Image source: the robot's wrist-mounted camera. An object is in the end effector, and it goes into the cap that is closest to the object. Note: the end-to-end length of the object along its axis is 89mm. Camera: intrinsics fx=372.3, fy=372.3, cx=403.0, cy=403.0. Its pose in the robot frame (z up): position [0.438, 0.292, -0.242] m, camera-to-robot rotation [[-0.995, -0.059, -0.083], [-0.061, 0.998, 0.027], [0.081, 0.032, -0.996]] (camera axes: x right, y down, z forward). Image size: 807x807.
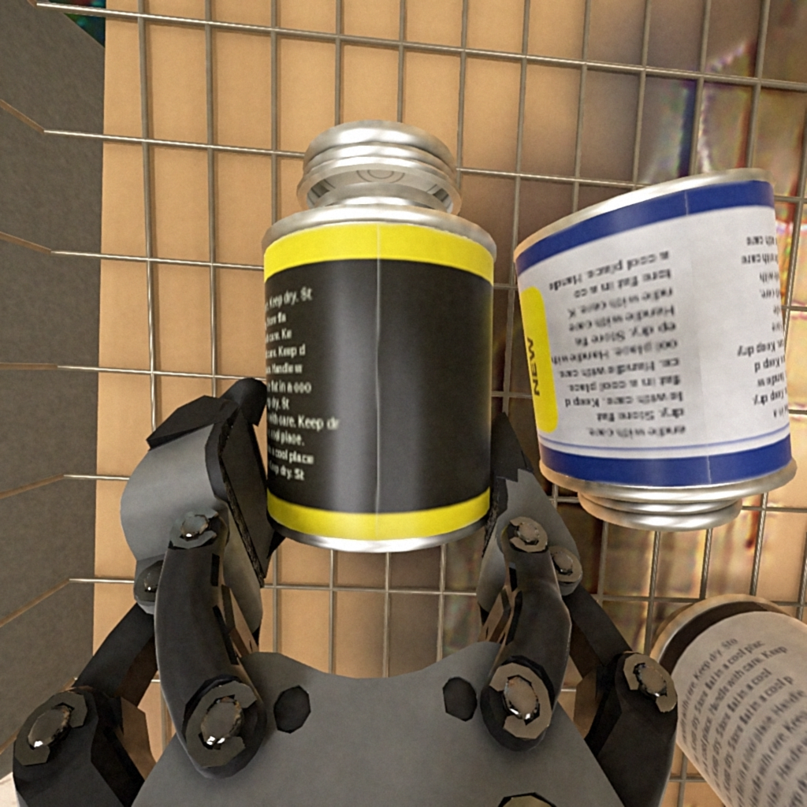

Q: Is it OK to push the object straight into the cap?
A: Yes. It's lined up and straight, so slide it straight in.
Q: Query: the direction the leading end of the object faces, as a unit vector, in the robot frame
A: [0.06, -1.00, 0.02]
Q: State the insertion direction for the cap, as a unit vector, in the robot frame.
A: [0.05, -1.00, 0.05]
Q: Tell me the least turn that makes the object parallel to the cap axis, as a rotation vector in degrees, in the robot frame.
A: [-2, 0, 0]
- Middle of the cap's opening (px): (380, 208)
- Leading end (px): (381, 217)
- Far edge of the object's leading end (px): (380, 242)
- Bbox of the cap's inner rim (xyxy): [306, 168, 452, 235]
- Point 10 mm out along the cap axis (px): (380, 242)
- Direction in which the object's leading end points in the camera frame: [0.00, -1.00, -0.05]
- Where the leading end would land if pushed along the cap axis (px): (381, 208)
